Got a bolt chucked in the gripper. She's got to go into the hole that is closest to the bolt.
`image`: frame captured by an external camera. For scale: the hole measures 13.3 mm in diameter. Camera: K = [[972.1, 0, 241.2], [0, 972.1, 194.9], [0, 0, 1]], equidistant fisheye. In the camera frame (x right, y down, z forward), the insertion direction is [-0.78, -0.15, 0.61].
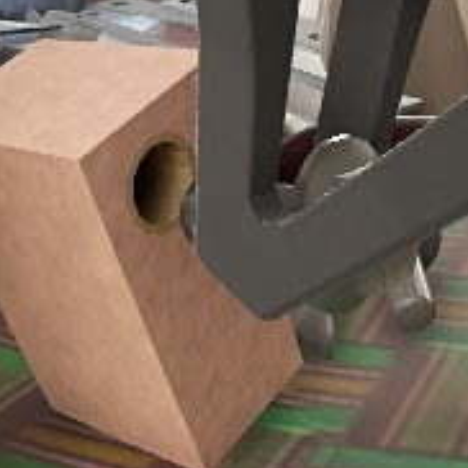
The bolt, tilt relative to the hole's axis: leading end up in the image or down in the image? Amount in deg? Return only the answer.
down, 5.1 degrees
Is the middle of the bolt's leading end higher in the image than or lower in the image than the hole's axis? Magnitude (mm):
lower, 3.1 mm
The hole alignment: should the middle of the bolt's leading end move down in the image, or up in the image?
up
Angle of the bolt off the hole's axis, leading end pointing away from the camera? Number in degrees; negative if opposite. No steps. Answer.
1.7
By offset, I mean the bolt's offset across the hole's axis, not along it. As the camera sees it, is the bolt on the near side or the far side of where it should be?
the far side
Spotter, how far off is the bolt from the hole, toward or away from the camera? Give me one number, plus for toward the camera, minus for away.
-7.0 mm
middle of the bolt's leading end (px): [196, 211]
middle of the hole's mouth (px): [163, 183]
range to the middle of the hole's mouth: 14.7 cm
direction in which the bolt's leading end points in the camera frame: [-0.78, -0.06, 0.63]
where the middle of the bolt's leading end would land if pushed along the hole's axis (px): [188, 209]
